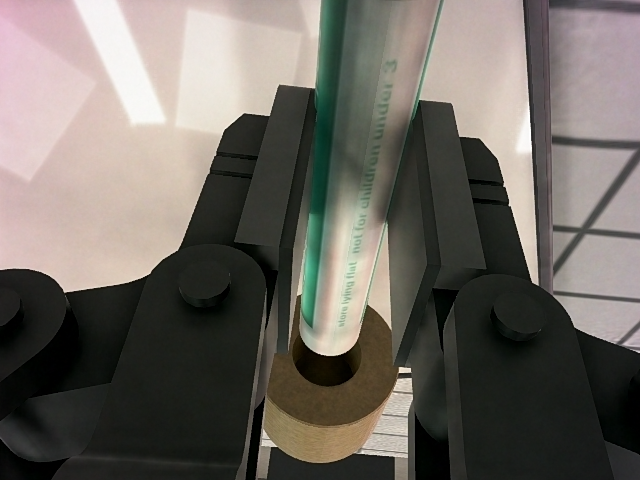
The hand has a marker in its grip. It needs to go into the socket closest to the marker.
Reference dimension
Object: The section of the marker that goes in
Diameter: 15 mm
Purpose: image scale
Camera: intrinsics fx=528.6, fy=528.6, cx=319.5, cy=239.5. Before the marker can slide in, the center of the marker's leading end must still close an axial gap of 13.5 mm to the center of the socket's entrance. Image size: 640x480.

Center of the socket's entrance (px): (327,353)
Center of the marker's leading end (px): (329,330)
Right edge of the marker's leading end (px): (358,336)
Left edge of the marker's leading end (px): (299,325)
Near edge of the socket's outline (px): (321,386)
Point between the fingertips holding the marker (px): (356,167)
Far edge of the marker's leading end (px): (333,305)
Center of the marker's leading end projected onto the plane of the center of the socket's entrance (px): (325,353)

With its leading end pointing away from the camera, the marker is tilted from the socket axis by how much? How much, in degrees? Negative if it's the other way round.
-2

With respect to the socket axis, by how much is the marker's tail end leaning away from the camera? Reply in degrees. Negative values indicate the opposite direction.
2

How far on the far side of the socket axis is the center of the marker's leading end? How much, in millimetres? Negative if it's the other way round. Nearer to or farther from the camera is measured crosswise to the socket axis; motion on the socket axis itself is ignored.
-0.3

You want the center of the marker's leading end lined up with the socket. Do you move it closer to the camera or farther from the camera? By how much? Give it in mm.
Farther, 0.3 mm

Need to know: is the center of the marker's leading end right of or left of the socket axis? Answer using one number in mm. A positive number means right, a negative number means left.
-0.5
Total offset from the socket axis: 0.6 mm
